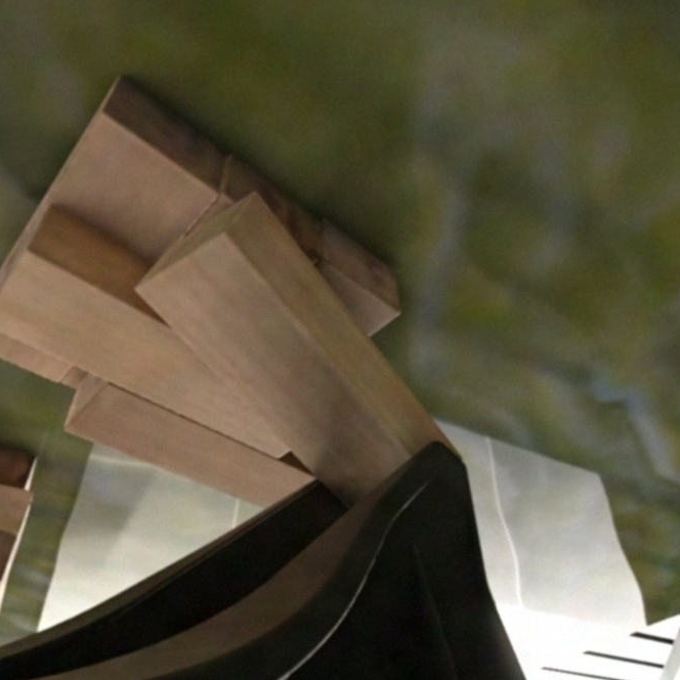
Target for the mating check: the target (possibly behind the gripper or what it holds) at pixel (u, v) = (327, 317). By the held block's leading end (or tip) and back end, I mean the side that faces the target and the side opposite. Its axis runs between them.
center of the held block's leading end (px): (328,360)
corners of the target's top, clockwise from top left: (251,320), (323,255), (403,313), (330,367)
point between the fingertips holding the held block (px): (394,465)
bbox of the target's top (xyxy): [251, 255, 403, 367]
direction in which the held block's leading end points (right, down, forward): [0.25, -0.67, 0.70]
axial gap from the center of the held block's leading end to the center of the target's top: 15.7 mm
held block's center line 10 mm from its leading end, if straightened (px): (328,397)
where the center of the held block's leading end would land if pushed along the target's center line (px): (327,309)
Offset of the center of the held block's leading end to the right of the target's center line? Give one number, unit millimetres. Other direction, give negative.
0.2
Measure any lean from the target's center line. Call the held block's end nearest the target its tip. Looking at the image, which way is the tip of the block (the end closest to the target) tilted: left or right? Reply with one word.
right
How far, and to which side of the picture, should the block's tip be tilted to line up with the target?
15° to the left
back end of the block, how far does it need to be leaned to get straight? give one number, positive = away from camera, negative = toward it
+5°
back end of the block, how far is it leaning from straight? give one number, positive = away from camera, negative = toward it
-5°
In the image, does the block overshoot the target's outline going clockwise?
Yes.
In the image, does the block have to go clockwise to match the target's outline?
No.
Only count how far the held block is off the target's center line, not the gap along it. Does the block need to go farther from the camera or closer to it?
Farther from the camera, by 2.3 mm.
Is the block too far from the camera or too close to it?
Too close to the camera, by 2.3 mm.
